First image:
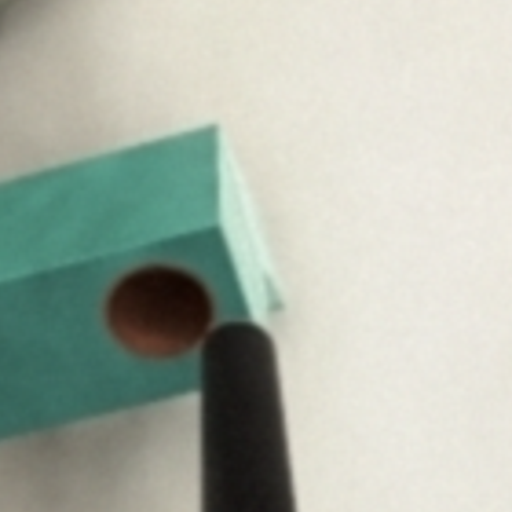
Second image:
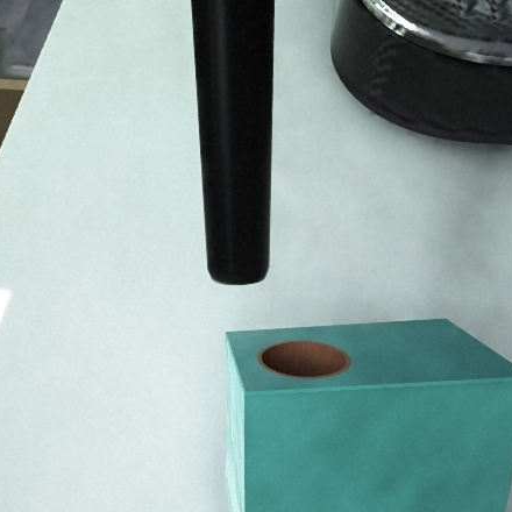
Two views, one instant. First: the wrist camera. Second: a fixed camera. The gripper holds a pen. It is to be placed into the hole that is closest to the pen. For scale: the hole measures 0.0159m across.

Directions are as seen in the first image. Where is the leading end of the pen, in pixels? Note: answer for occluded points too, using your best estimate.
[237, 342]
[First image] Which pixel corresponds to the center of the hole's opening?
[159, 312]
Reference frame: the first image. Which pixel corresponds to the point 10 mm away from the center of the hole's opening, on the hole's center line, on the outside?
[158, 348]
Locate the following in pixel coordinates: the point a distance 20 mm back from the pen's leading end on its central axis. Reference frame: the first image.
[243, 428]
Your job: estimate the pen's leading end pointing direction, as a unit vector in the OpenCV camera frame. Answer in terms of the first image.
[-0.04, -0.62, 0.79]
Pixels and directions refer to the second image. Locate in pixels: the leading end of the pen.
[238, 283]
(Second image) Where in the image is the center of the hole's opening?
[302, 358]
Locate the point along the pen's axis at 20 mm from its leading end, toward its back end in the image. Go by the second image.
[235, 167]
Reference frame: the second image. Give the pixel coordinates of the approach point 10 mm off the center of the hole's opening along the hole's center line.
[304, 310]
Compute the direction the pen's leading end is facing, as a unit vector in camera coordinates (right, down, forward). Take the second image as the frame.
[0.09, 0.93, 0.36]
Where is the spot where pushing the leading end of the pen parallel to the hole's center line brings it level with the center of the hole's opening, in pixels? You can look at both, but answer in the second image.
[239, 366]
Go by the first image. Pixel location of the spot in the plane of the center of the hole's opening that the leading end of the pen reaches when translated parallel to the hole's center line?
[235, 280]
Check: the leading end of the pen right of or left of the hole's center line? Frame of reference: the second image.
left
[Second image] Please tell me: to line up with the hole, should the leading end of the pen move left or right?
right
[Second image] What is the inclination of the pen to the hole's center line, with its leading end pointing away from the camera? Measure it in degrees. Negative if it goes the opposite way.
-1
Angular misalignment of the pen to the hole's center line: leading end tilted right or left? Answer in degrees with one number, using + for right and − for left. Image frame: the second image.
1
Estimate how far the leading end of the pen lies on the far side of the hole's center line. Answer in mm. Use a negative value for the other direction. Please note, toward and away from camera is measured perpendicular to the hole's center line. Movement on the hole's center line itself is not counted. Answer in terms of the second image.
-5
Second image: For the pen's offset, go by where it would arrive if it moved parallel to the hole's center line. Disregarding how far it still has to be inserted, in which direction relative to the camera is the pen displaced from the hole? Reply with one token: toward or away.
toward
